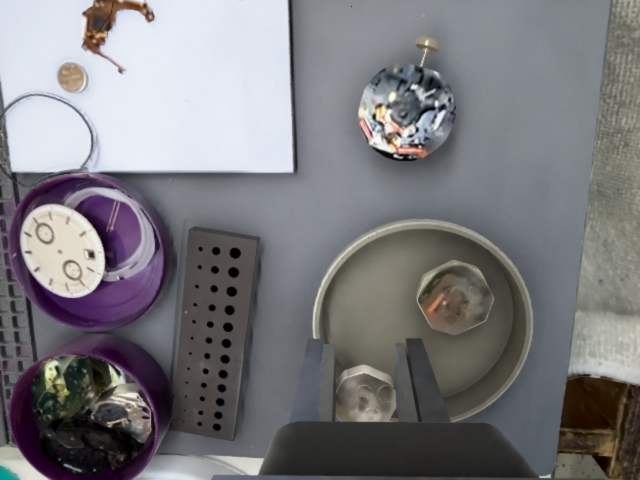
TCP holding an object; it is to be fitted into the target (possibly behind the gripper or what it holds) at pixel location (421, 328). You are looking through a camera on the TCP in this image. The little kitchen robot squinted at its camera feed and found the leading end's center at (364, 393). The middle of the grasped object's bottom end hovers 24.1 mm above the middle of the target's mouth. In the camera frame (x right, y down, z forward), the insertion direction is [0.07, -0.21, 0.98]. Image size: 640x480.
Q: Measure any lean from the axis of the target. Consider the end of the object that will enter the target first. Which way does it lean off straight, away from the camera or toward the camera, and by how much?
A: Toward the camera, 4°

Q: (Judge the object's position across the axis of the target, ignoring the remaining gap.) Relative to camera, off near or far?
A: Far
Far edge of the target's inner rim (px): (435, 420)
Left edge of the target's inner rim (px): (320, 343)
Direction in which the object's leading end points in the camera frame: [0.05, -0.28, 0.96]
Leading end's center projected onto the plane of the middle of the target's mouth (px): (363, 355)
